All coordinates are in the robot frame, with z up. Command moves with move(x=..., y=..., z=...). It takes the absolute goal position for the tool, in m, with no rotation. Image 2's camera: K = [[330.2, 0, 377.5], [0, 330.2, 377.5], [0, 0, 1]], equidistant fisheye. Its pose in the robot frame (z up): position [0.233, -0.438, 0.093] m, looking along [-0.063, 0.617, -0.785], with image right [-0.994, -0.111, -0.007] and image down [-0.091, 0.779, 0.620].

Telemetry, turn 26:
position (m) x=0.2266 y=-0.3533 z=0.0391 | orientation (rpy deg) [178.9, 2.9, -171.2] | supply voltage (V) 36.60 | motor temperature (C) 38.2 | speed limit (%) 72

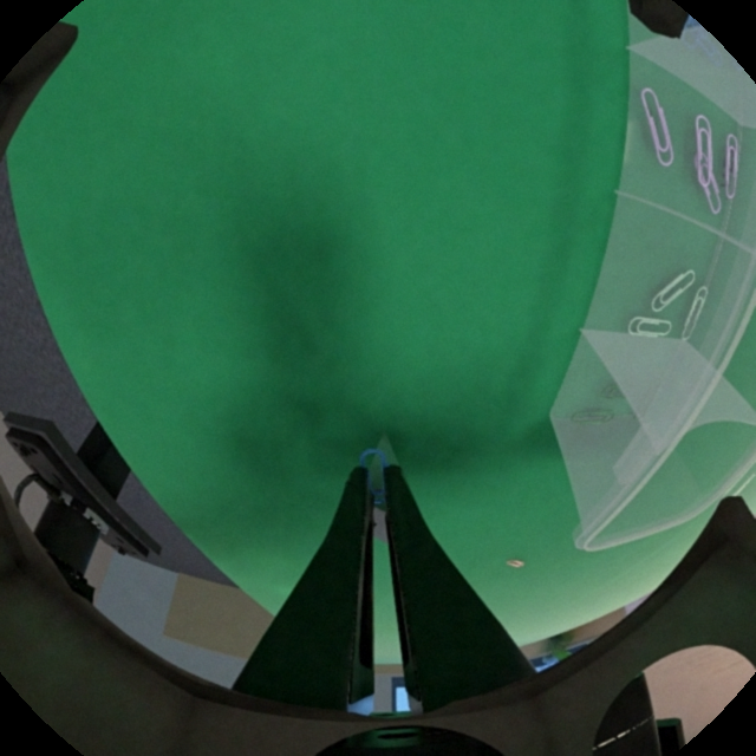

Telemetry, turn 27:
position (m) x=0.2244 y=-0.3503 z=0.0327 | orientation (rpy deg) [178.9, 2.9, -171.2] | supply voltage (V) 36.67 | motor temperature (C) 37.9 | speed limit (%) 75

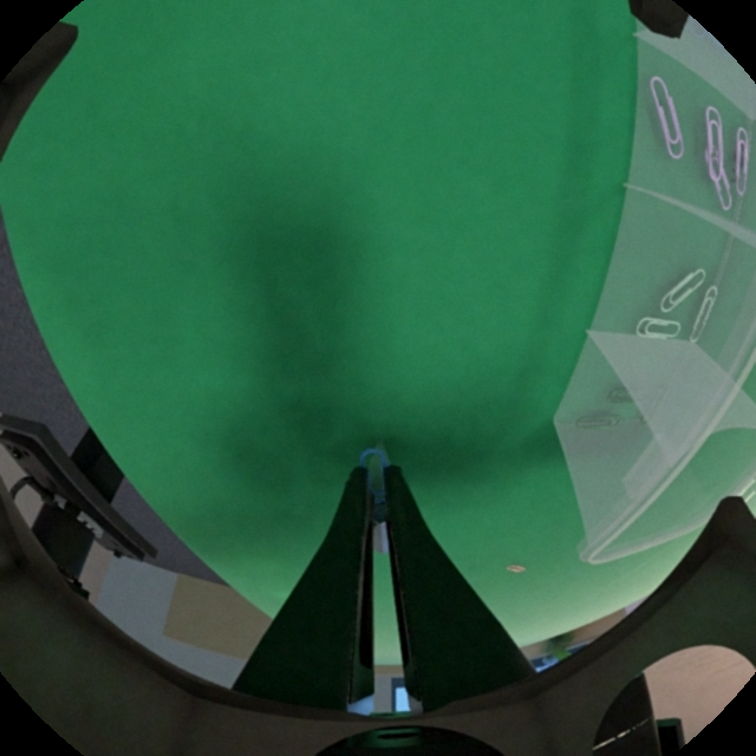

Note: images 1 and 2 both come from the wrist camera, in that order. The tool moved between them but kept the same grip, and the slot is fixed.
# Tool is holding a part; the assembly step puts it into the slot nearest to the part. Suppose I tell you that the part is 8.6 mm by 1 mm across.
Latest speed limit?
75%

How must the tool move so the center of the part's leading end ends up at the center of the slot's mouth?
move(x=0.2234, y=-0.3475, z=0.0308)
